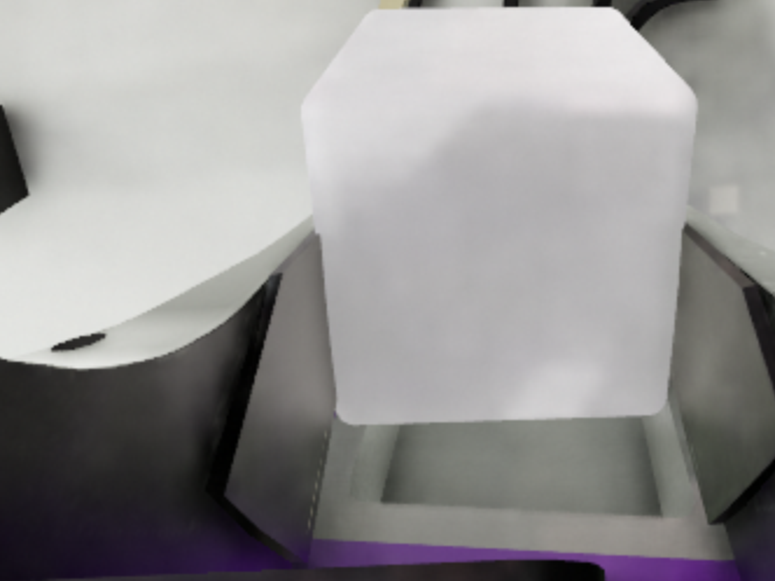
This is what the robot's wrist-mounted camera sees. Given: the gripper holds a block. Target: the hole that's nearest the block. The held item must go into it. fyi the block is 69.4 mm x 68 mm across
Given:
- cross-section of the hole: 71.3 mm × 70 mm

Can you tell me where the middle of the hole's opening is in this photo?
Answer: (521, 379)

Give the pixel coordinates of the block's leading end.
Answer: (498, 315)

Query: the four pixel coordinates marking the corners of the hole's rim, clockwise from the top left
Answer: (409, 291), (640, 299), (699, 519), (342, 500)

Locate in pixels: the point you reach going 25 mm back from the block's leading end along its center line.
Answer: (497, 231)

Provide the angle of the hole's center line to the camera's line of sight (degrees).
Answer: 48

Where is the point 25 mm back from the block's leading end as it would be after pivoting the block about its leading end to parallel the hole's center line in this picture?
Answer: (498, 228)

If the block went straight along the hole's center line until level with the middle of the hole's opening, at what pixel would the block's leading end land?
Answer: (497, 362)

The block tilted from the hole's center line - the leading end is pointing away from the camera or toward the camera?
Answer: away

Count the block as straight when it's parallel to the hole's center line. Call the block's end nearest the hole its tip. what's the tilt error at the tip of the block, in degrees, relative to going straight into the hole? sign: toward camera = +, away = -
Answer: -3°

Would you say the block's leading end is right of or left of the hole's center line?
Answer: left

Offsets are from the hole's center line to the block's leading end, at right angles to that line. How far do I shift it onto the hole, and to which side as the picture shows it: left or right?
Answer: 6.2 mm to the right

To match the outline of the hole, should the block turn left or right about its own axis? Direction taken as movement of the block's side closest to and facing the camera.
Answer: left

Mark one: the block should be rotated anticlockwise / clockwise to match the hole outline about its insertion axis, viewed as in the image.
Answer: clockwise

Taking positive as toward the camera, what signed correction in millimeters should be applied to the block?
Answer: +5.7 mm

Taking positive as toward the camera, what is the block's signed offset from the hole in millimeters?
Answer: -5.7 mm
